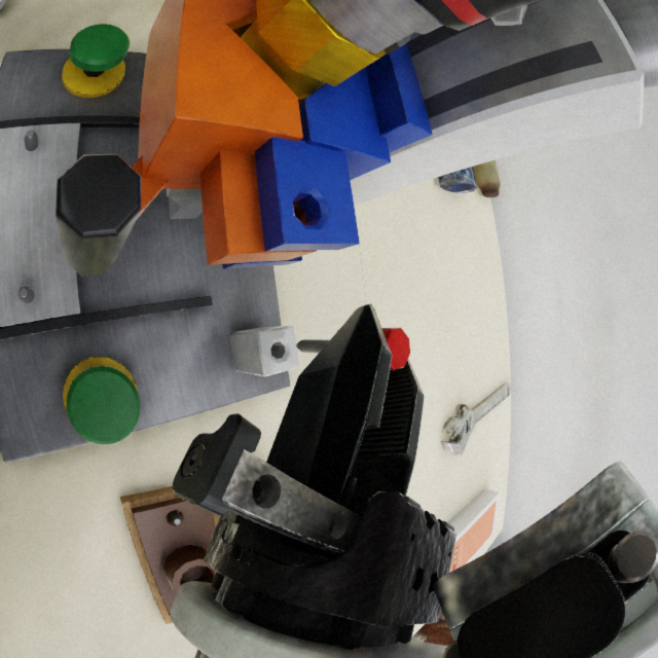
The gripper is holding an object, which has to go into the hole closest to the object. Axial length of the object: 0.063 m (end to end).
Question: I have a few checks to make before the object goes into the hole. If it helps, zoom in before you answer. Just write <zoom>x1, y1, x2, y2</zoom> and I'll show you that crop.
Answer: <zoom>250, 290, 360, 400</zoom>
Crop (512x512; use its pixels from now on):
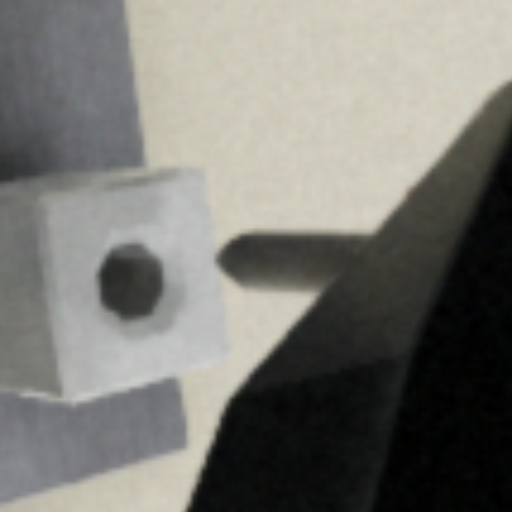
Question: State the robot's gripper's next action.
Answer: Shift the object 2.9 mm down in the image. Then slide it straight in.
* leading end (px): (224, 259)
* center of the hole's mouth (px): (140, 282)
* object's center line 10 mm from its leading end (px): (280, 261)
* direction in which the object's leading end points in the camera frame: [-0.65, 0.02, 0.76]
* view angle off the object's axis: 35 degrees
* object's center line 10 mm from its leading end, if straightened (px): (281, 261)
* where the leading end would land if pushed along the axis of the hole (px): (136, 256)
